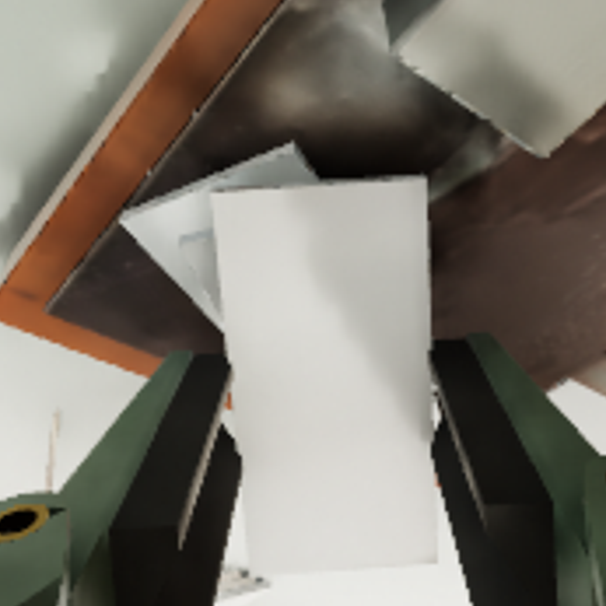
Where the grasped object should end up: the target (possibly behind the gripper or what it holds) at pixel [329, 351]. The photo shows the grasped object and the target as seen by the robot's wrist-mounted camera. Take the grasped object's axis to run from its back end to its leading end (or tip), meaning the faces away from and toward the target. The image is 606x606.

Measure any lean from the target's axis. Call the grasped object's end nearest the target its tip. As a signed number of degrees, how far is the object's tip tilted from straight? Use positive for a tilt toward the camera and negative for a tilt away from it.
-23°
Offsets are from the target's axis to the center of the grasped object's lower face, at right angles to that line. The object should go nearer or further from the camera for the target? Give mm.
Further, 12 mm.
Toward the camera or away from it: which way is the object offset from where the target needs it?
Toward
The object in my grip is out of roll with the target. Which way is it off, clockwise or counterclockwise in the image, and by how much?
Clockwise, by 12°.
